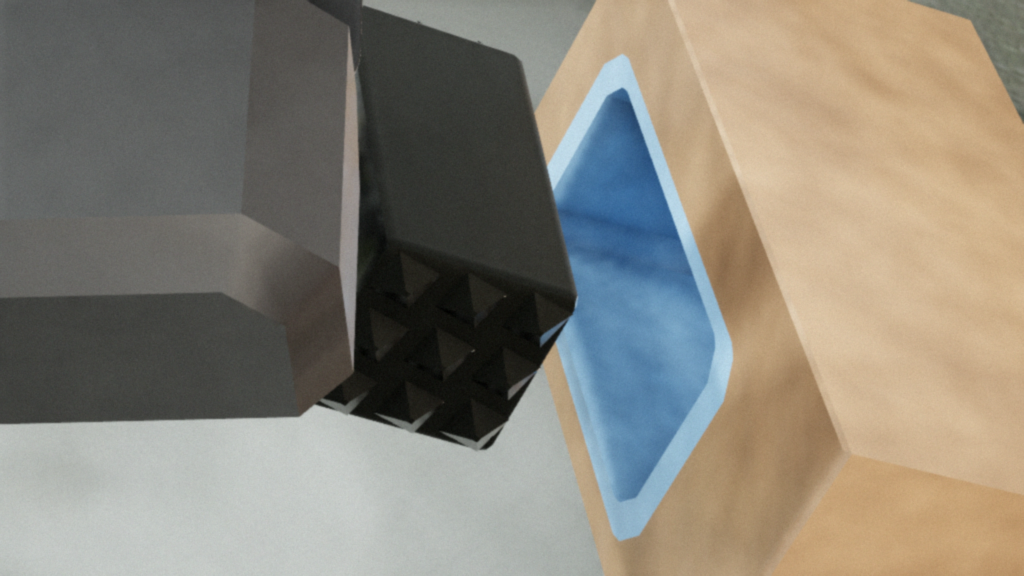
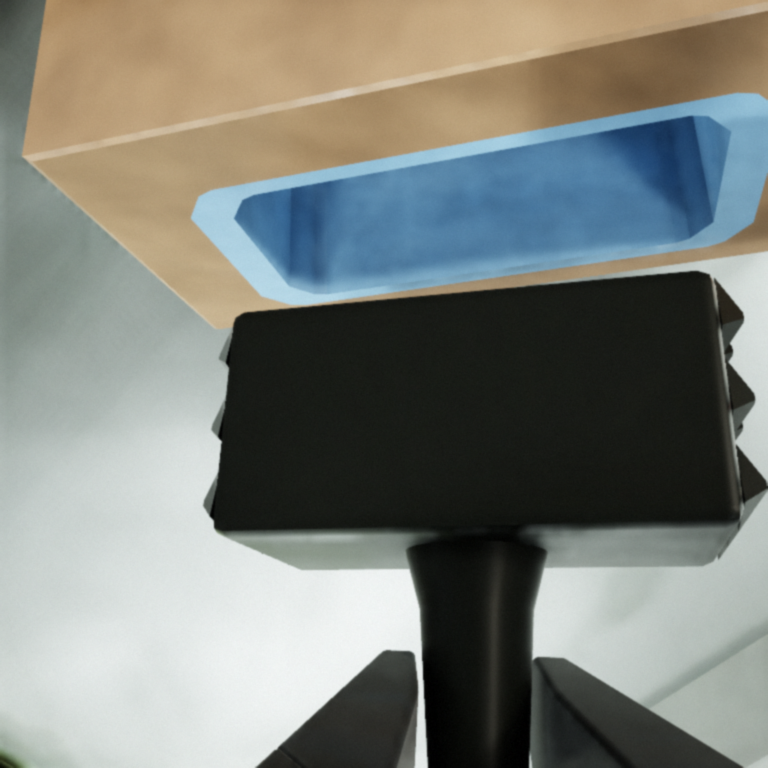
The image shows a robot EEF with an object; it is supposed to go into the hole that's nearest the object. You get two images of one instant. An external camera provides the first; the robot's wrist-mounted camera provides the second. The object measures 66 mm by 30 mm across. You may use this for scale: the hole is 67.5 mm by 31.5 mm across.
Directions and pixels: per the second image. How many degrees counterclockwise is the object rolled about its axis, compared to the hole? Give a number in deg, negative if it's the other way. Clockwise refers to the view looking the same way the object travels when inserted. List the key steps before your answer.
Across its leading end, its midline runs from (267, 351) to (708, 316)
Matched to the hole, that would run from (268, 352) to (708, 316)
So it's rolled about 0°
Answer: 0

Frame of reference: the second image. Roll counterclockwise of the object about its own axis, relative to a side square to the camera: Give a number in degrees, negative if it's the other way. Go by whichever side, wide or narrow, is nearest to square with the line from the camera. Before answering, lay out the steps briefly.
Across its leading end, its midline runs from (267, 351) to (708, 316)
Square to the camera, that would run from (257, 339) to (702, 331)
So it's rolled about 9° counterclockwise
Answer: 9

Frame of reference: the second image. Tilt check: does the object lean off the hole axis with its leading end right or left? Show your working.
Leading end at (473, 335)
50 mm back along its center line: (477, 724)
If it were straight, that would be at (500, 724)
The difference has a component of 22.8 px left
At about 8.57 px/mm, that's 22.8 / 8.57 = 2.7 mm
Its back end leans asin(2.7 / 50) = 3° that way, so its leading end points right
Answer: Right

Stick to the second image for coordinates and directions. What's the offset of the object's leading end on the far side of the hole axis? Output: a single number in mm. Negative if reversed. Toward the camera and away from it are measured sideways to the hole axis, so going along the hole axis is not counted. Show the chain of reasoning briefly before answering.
The second image: leading end at (473, 335), hole at (477, 220)
The first image: leading end at (508, 249), hole at (620, 288)
Let g be the gap along the axis, d the offset away from the second image's camera, and s the offset to the right in the second image
s ≈ -1.8 mm
In the second image it looks 15.6 mm out along the axis: 0.85 g + 0.52 d = 15.6
In the first image it looks -1.4 mm across the axis (down is positive): 0.75 d + 0.66 s = -1.4
Solving: g = 18.5 mm, d = -0.3 mm
Answer: -0.3
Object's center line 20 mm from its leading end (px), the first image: (383, 211)
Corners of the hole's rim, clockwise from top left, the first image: (620, 71), (723, 358), (621, 521), (532, 227)
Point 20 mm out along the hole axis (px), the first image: (499, 257)
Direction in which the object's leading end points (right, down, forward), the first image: [0.89, 0.27, 0.37]
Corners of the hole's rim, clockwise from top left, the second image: (219, 201), (736, 107), (710, 237), (299, 298)
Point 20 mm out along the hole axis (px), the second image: (487, 345)
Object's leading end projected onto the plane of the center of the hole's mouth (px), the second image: (465, 220)
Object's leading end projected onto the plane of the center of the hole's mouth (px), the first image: (620, 277)

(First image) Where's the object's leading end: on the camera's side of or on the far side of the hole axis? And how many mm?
Far side, 1.1 mm
